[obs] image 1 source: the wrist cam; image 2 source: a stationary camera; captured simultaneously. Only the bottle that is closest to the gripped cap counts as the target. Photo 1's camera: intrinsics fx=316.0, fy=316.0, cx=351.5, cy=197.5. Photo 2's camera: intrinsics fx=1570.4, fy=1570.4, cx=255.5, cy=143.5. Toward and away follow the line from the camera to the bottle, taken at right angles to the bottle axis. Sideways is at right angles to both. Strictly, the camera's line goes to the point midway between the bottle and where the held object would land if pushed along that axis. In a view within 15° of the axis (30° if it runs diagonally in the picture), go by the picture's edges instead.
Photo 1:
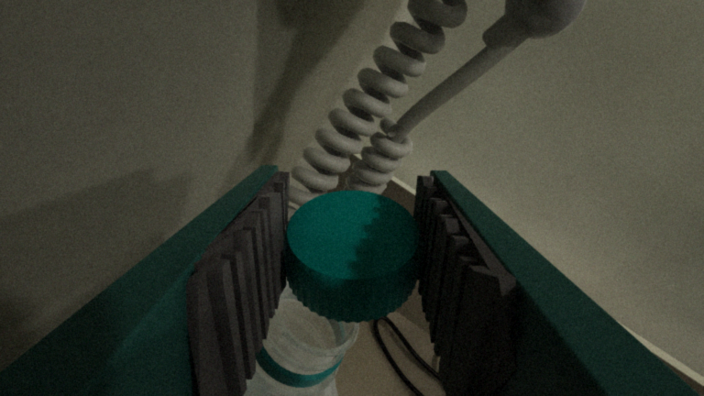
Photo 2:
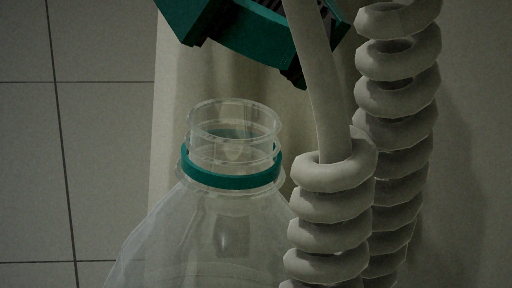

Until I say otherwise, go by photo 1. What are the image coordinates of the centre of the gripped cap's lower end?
(352, 264)

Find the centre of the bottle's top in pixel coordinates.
(318, 306)

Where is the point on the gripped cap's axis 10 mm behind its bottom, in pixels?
(353, 234)

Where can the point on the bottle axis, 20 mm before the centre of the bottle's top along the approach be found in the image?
(351, 261)

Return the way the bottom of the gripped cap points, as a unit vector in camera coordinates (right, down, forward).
[-0.03, 0.81, 0.59]

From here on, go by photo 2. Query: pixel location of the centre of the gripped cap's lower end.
(237, 45)

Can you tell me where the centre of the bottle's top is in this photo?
(234, 118)

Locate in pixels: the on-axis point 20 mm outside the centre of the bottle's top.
(239, 56)

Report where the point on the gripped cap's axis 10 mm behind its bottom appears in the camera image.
(252, 13)

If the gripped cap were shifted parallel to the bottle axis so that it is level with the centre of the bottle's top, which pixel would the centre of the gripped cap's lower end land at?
(232, 113)

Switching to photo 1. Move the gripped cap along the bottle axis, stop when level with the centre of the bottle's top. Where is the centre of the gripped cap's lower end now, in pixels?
(314, 315)

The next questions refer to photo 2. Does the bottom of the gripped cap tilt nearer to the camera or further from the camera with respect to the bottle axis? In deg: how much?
Nearer, 17°

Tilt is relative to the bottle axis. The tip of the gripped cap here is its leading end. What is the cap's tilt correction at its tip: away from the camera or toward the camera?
The tip needs 17° away from the camera.

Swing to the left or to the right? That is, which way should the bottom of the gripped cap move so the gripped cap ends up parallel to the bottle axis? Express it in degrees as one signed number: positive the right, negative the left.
21

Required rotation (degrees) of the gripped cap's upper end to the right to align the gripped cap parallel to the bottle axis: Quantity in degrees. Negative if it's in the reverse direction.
-21

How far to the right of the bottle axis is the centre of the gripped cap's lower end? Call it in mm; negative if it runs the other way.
-0.8

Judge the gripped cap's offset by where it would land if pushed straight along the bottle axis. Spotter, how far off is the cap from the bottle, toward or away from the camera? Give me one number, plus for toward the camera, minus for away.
-3.2 mm

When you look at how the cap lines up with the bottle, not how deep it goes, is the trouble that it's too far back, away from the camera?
Yes
